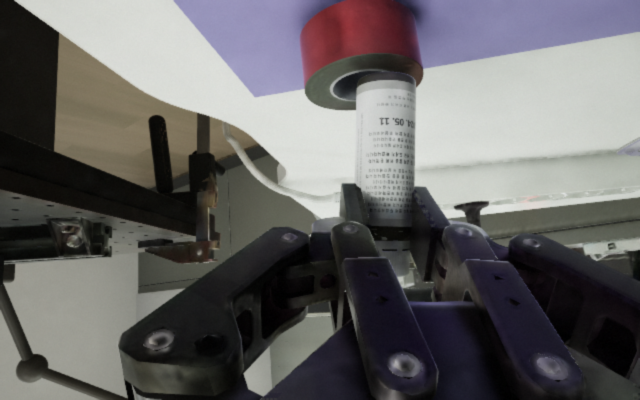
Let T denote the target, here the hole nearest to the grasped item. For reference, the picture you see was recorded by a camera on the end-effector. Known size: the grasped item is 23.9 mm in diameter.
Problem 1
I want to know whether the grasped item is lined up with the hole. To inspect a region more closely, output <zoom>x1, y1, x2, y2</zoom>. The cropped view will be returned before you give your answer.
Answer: <zoom>270, 0, 570, 300</zoom>
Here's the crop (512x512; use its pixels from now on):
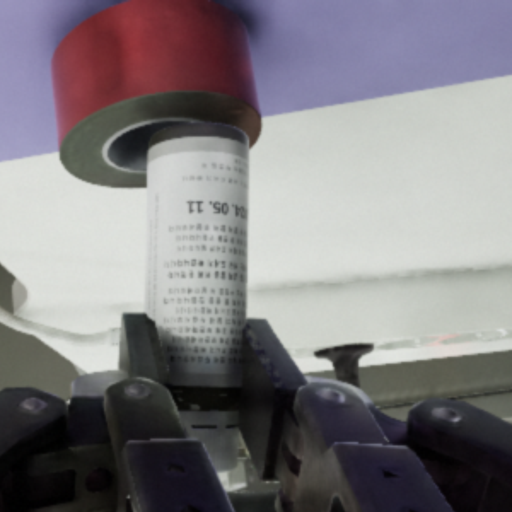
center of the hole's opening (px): (160,147)
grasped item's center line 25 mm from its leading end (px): (196,241)
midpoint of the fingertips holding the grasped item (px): (189,354)
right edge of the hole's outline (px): (213,138)
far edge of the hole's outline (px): (164,169)
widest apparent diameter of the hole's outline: 106 px
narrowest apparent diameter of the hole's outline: 47 px
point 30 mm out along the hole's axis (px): (173,259)
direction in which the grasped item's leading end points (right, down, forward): [0.03, -1.00, 0.04]
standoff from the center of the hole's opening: 4.2 mm
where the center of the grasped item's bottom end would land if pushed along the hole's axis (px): (196,121)
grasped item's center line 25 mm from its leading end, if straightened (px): (211,236)
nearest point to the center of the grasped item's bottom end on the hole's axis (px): (161,162)
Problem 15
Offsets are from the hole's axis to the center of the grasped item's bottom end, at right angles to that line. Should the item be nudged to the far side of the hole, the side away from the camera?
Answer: Yes
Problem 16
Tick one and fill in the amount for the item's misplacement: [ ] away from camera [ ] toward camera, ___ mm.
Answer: Toward camera, 10.8 mm
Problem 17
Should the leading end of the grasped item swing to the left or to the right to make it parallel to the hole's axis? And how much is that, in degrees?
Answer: 8° left
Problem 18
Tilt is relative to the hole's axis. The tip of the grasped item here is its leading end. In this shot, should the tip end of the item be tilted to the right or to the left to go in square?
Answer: It should be tilted to the left.
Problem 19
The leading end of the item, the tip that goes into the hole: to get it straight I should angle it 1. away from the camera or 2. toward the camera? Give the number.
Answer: 1
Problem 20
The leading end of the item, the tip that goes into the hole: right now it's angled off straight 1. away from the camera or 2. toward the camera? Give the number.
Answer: 2
